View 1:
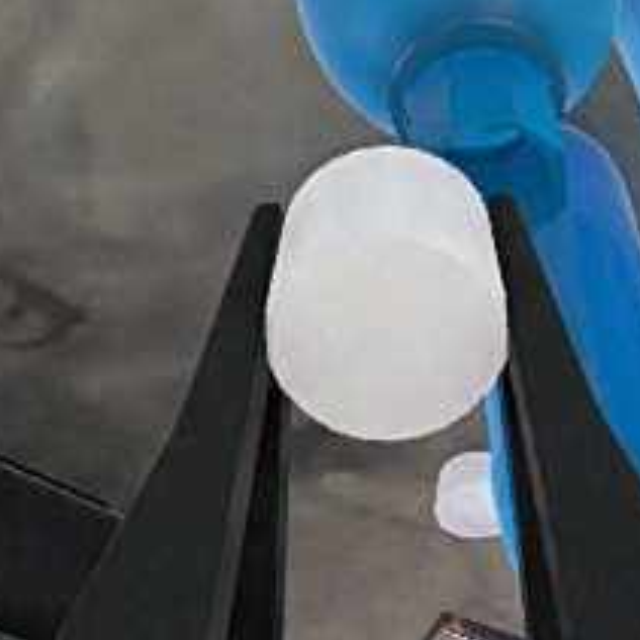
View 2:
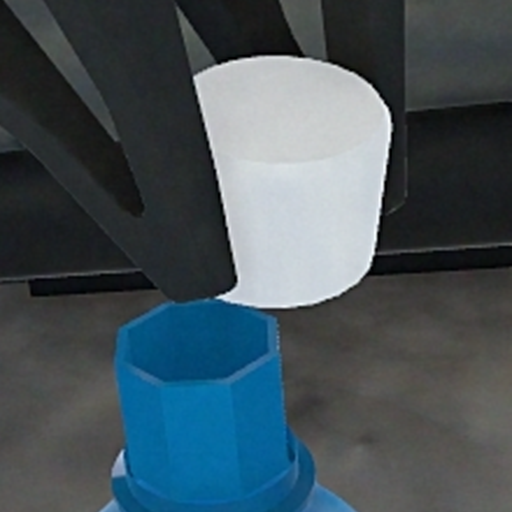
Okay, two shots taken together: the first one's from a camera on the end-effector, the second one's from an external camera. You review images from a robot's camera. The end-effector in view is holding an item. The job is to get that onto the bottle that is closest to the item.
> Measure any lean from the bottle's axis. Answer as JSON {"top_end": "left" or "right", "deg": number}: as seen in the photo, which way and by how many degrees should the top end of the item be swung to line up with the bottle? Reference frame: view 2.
{"top_end": "left", "deg": 6}

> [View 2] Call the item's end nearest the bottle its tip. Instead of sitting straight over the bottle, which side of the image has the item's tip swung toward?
Left

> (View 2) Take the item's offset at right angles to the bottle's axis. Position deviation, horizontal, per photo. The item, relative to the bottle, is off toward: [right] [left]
Right

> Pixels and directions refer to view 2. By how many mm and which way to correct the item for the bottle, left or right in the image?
11.7 mm left

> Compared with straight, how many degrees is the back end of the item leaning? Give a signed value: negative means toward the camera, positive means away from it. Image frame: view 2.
-10°

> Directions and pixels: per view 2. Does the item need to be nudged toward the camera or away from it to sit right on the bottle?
Toward it

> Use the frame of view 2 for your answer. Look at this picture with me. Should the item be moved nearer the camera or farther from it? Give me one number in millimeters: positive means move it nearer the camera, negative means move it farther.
+11.2 mm
